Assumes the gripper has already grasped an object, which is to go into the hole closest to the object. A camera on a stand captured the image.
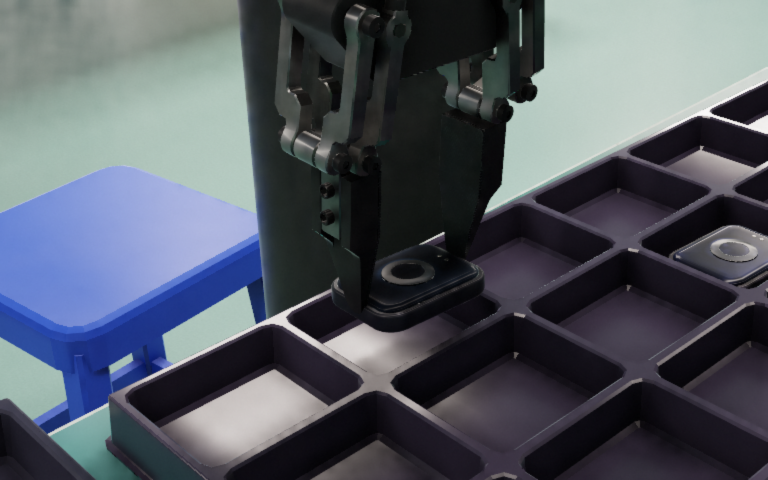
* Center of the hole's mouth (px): [394, 311]
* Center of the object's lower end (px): [408, 296]
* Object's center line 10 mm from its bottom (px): [407, 272]
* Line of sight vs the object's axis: 61 degrees
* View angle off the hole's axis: 57 degrees
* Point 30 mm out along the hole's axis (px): [392, 244]
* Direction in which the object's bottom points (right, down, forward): [0.04, 0.89, 0.44]
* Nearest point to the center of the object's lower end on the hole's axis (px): [393, 278]
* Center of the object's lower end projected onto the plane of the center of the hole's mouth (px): [409, 329]
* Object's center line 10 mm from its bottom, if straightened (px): [408, 273]
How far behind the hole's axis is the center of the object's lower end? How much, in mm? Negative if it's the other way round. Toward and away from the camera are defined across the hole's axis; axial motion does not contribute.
-13.1
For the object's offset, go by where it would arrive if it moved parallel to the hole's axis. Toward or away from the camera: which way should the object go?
Away from the camera
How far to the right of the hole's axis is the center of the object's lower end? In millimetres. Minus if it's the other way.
+5.8
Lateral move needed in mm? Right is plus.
-5.8 mm
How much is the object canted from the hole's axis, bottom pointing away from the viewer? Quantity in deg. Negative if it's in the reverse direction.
-2
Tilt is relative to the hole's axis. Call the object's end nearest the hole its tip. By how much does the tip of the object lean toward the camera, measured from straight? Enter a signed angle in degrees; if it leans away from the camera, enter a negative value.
2°
